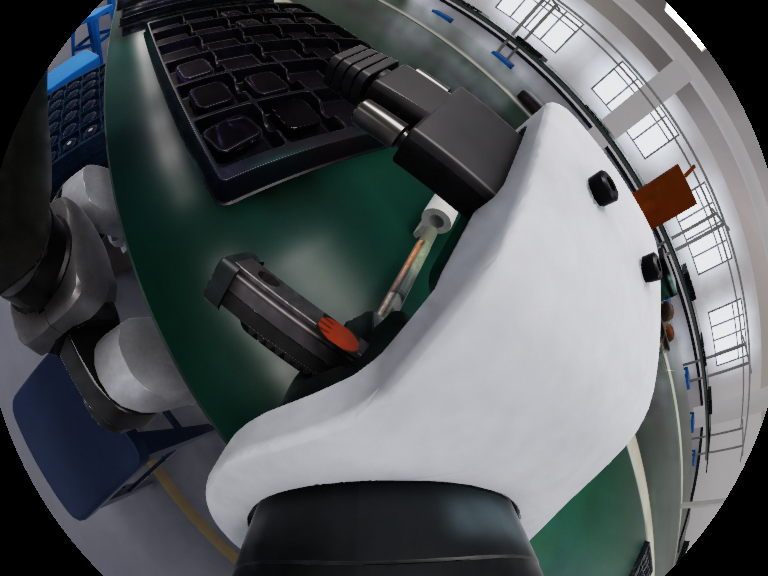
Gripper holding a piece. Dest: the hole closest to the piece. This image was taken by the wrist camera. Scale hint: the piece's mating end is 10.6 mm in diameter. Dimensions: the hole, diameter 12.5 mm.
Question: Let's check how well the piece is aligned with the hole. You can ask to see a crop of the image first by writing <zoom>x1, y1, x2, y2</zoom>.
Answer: <zoom>390, 170, 490, 270</zoom>
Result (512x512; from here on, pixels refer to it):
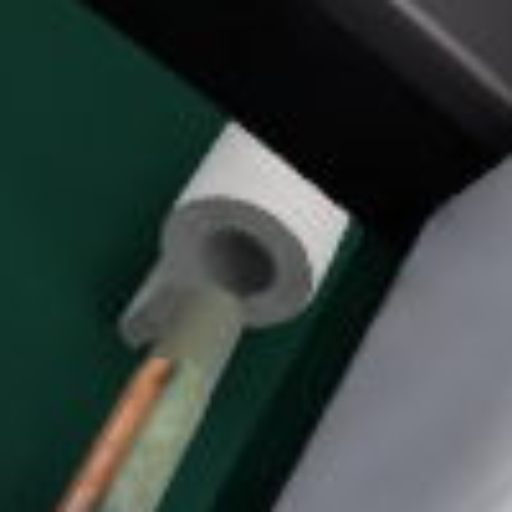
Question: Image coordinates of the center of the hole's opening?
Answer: (236,263)
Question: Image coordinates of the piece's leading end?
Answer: (213,308)
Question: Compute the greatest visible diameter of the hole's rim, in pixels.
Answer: 83 px
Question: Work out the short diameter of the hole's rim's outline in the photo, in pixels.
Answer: 60 px
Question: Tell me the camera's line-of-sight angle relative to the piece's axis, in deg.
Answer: 42°
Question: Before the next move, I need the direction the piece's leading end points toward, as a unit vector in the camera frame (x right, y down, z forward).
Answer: [0.43, -0.72, 0.54]
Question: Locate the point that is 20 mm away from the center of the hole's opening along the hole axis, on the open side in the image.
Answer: (189,344)
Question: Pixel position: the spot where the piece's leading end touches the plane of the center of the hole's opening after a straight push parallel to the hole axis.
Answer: (255,234)
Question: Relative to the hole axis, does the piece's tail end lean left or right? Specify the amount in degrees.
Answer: right, 1°
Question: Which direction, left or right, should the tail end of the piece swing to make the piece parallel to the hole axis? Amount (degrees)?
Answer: left, 1°
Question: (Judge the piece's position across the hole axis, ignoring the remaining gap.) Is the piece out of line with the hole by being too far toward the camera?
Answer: Yes
